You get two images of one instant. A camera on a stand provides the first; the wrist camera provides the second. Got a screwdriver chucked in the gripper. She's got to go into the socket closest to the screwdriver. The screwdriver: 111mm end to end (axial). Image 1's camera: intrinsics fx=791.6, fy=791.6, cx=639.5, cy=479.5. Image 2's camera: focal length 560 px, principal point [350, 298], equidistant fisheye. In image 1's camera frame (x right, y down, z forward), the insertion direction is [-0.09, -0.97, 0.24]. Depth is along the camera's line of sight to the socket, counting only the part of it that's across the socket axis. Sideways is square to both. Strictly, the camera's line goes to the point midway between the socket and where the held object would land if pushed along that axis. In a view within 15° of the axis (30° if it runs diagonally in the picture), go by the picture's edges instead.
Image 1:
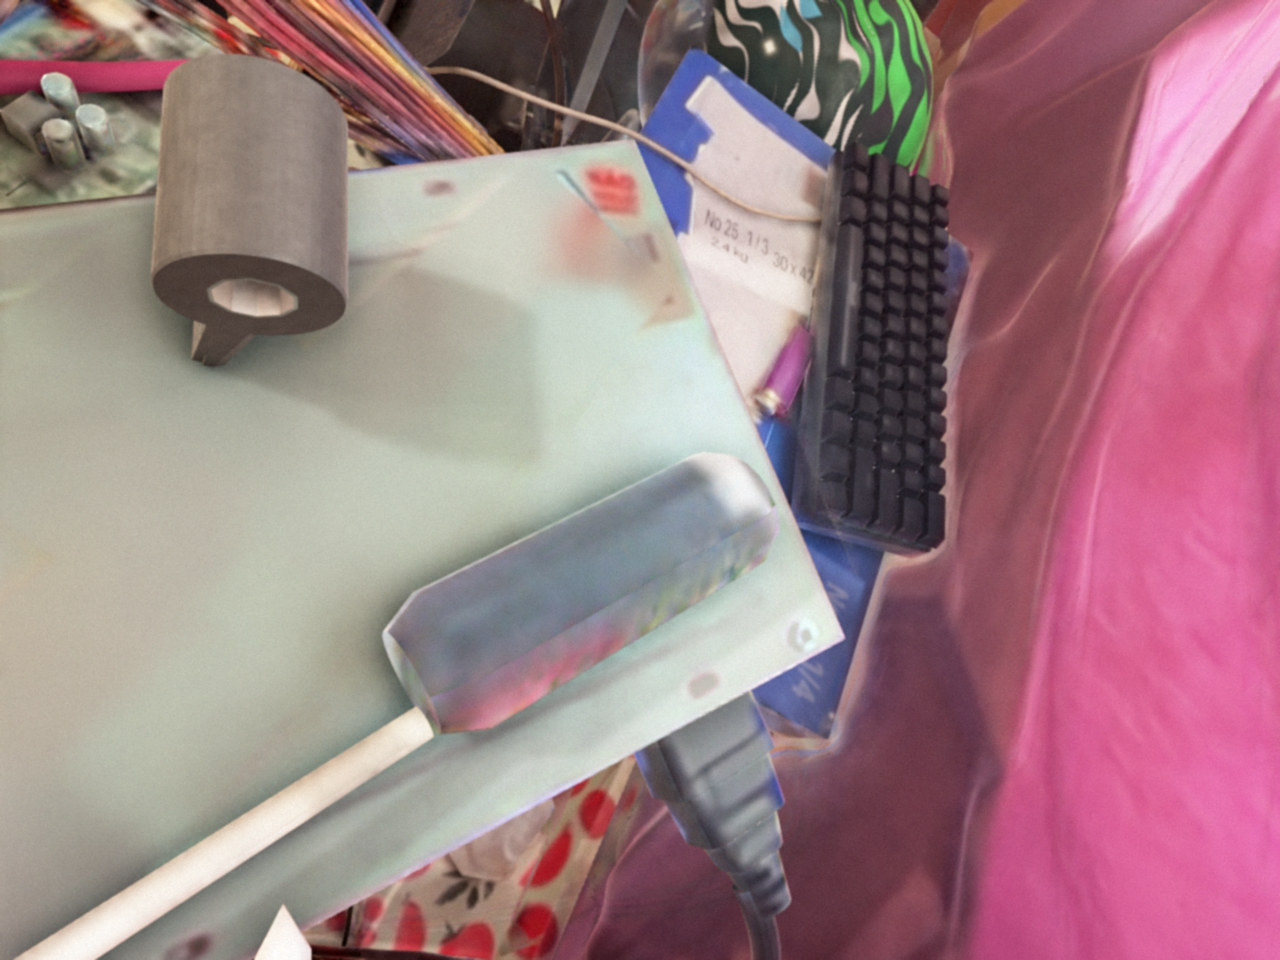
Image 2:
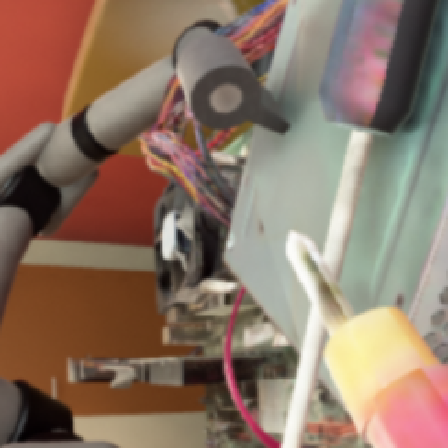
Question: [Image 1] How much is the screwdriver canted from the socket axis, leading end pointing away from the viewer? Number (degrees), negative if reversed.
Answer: -2

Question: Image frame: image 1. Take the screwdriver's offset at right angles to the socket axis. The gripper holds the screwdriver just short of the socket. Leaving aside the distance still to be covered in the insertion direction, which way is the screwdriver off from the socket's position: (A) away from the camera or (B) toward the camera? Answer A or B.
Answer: B
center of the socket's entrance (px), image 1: [253, 298]
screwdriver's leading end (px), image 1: [283, 904]
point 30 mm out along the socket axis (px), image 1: [246, 532]
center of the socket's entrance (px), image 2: [226, 98]
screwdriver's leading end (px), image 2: [290, 230]
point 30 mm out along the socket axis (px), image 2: [251, 149]
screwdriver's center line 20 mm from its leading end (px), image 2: [330, 302]
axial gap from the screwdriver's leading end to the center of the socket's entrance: 69.7 mm
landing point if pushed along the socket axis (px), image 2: [217, 82]
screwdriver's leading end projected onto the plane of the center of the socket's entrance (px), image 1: [295, 287]
